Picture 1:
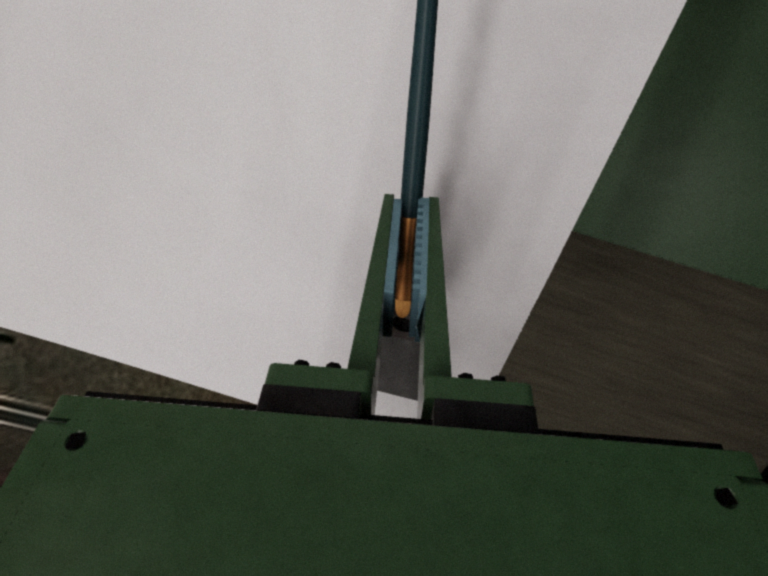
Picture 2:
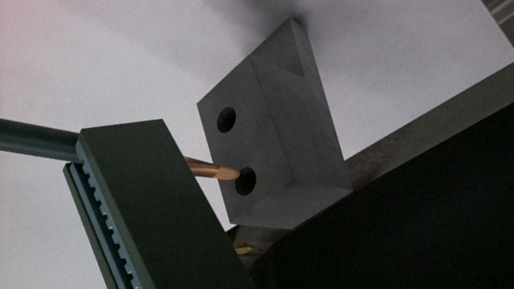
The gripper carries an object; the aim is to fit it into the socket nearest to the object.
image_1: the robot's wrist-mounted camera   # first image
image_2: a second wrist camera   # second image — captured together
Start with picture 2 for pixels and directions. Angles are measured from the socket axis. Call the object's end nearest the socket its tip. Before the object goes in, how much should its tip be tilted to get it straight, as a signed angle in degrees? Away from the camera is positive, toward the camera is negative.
+15.0°

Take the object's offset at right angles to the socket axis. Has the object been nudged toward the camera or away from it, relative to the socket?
Away from it

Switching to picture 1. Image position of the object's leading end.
(401, 318)

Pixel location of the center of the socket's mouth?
(402, 324)

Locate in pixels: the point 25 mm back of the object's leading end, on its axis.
(406, 261)

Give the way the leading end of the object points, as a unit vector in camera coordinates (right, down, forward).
[-0.06, 0.90, 0.44]

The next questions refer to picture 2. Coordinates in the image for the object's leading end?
(239, 175)

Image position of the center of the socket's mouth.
(245, 181)

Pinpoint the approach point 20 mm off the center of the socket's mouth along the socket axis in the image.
(196, 172)

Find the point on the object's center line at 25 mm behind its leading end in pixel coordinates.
(164, 162)

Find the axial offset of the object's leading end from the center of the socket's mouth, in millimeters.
1.2

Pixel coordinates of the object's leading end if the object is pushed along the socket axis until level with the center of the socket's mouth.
(241, 176)

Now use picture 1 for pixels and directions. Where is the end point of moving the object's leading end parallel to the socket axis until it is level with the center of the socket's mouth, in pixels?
(401, 320)
